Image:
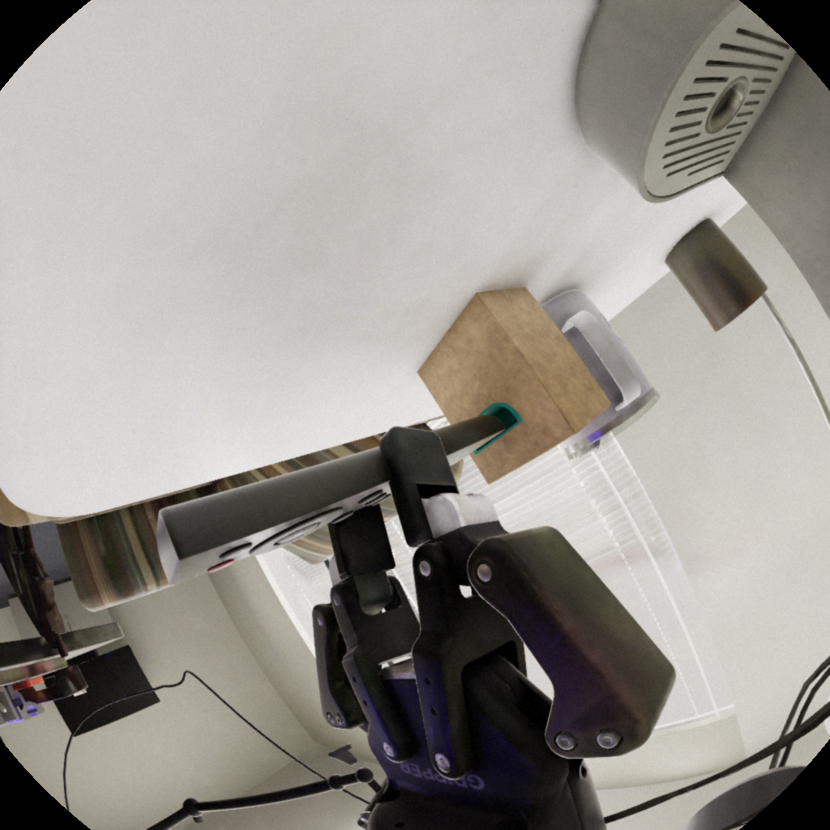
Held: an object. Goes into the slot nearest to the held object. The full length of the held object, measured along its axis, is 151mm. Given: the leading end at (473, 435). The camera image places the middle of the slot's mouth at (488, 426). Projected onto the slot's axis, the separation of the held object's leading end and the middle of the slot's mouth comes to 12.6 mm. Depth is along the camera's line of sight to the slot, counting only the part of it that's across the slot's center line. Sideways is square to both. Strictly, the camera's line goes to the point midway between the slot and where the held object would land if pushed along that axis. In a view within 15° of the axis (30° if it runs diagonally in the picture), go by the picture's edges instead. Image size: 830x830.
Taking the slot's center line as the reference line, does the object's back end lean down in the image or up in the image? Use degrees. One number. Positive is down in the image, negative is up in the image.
-3

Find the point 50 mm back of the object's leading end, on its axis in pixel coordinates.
(415, 458)

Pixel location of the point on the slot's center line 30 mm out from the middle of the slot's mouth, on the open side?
(450, 447)

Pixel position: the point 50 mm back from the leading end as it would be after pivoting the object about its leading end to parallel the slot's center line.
(397, 475)

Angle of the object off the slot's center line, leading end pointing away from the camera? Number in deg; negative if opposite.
18

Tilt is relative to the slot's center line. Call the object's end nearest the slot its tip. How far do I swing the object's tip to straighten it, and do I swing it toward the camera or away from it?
18°, toward the camera

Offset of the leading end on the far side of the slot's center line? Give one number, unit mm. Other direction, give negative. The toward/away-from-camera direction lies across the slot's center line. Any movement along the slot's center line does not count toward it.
0.6

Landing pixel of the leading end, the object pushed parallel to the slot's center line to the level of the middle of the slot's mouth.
(488, 427)

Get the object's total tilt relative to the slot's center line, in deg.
19°
